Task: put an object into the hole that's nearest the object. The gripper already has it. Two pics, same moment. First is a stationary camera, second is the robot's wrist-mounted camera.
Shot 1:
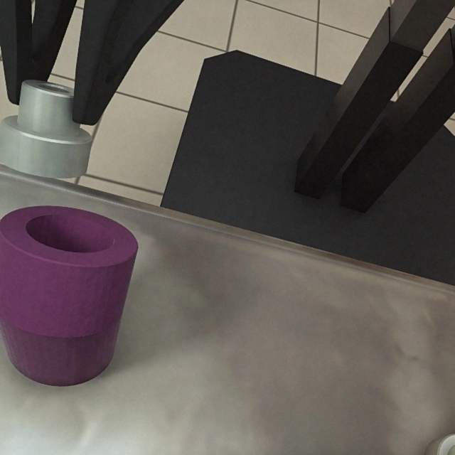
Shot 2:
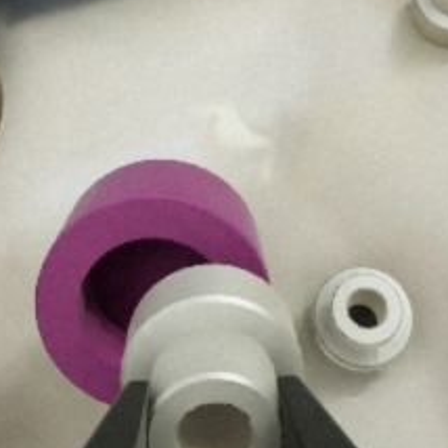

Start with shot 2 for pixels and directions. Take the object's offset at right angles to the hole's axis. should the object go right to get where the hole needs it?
no
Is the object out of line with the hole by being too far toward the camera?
Yes
